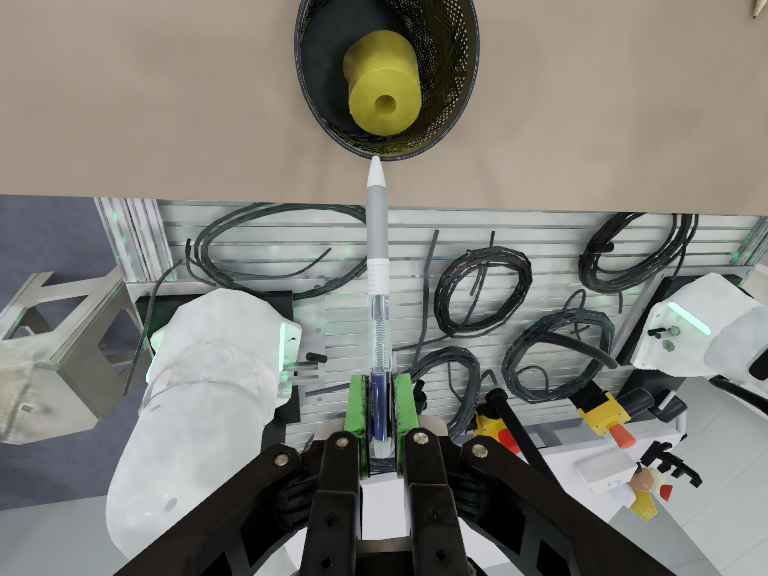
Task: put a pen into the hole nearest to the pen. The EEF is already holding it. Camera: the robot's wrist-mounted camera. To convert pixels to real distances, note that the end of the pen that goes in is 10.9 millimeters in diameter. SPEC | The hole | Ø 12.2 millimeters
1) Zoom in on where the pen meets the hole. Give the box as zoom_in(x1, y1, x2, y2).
zoom_in(270, 60, 460, 250)
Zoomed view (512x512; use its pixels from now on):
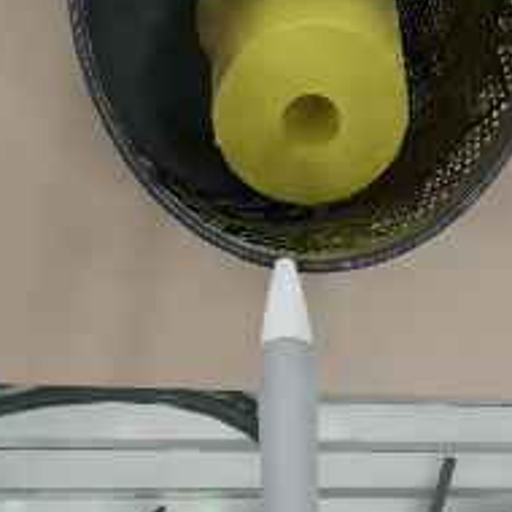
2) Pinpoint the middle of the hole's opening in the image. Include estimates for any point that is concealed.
(310, 122)
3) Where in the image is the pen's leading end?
(284, 261)
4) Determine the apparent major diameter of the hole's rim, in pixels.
60
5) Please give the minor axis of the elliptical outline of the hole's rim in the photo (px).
55
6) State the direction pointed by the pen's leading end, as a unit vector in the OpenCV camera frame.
[-0.02, -1.00, 0.04]
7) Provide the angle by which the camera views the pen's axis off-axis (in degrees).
66
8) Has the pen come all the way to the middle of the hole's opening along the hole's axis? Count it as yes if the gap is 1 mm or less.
no
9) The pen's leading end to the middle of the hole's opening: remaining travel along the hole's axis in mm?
41 mm
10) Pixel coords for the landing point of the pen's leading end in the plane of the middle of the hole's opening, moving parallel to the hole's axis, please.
(279, 111)
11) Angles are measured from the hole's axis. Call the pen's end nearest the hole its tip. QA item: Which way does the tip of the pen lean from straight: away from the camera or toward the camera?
The tip leans 23° toward the camera.
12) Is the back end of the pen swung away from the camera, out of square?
Yes
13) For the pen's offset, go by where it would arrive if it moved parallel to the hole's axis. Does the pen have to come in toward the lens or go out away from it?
out
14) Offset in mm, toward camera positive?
3 mm
